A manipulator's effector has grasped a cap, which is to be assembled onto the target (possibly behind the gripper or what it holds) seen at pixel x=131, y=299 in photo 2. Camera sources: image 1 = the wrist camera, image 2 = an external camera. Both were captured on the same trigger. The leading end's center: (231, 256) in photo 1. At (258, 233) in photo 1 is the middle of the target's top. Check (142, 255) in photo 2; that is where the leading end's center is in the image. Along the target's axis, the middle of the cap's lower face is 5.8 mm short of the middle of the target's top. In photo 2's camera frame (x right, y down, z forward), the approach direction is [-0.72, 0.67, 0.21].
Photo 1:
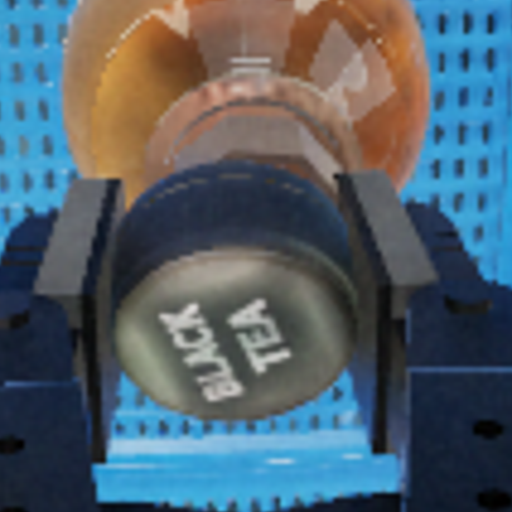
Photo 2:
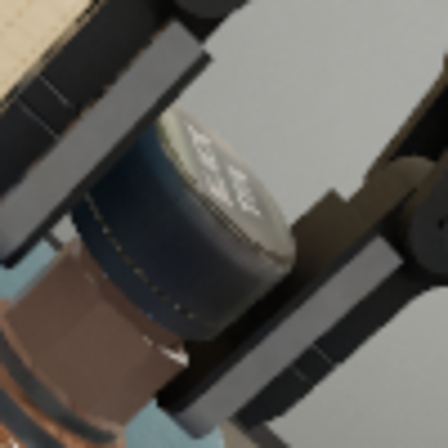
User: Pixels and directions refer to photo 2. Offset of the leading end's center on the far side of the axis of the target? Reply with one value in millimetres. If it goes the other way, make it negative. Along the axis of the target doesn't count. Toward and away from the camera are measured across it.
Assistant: -1.2
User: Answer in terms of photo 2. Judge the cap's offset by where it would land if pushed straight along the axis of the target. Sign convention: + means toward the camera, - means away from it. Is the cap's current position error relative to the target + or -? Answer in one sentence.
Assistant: The error is +.
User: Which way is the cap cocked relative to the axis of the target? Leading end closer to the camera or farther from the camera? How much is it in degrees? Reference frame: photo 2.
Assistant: Farther, 10°
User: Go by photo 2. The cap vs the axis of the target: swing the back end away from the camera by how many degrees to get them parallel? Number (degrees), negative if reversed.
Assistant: 10
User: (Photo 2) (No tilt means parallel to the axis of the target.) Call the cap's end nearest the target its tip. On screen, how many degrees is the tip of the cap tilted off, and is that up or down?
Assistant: 3°, up
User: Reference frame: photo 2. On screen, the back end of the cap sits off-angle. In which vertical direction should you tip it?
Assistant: Up
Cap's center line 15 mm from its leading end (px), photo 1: (234, 336)
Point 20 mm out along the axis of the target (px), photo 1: (265, 311)
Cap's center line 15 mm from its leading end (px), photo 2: (221, 185)
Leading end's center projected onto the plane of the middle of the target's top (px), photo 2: (113, 283)
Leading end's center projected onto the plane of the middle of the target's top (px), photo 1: (230, 236)
